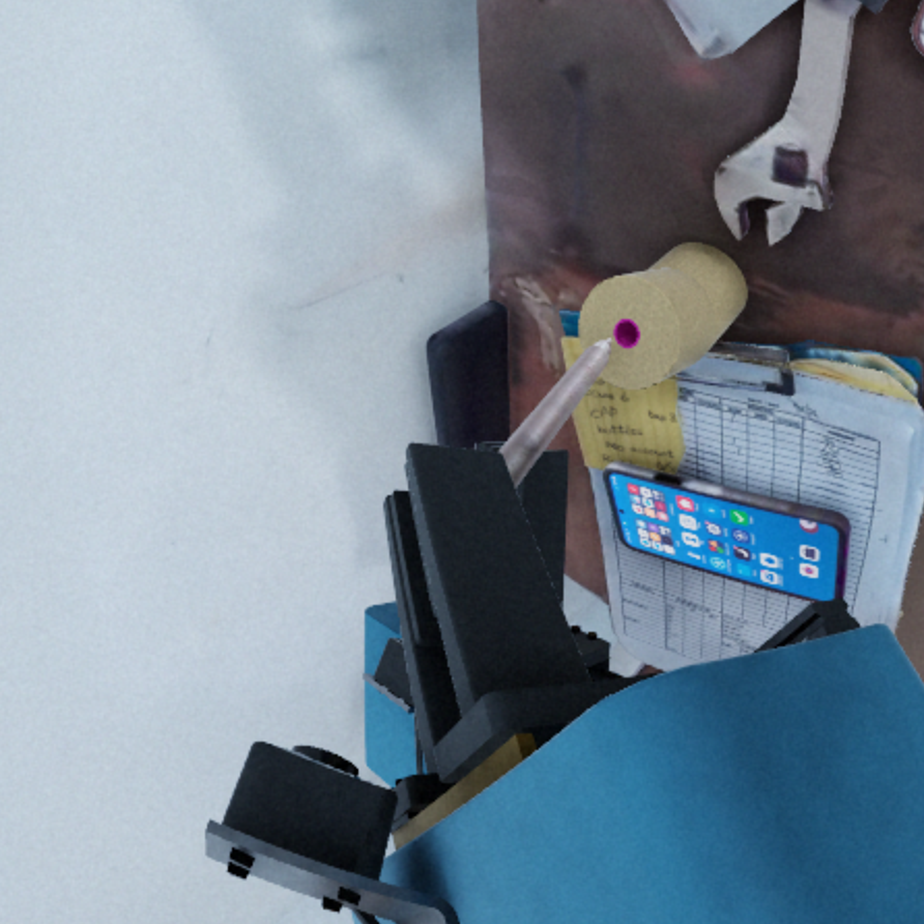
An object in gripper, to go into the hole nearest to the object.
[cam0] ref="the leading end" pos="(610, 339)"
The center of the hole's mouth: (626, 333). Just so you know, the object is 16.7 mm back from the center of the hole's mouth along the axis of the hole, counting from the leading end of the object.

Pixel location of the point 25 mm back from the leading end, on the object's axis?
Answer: (592, 361)
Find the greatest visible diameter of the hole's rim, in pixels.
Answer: 24
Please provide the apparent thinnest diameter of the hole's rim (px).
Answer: 21
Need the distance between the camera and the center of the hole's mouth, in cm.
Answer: 28.2 cm
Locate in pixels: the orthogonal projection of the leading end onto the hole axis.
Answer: (606, 340)
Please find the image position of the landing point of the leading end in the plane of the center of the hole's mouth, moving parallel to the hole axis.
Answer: (630, 332)
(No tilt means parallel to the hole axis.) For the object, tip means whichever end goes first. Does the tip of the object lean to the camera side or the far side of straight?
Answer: It leans to the far side, by 11°.
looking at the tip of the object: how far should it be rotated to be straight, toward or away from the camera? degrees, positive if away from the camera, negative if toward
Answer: -11°
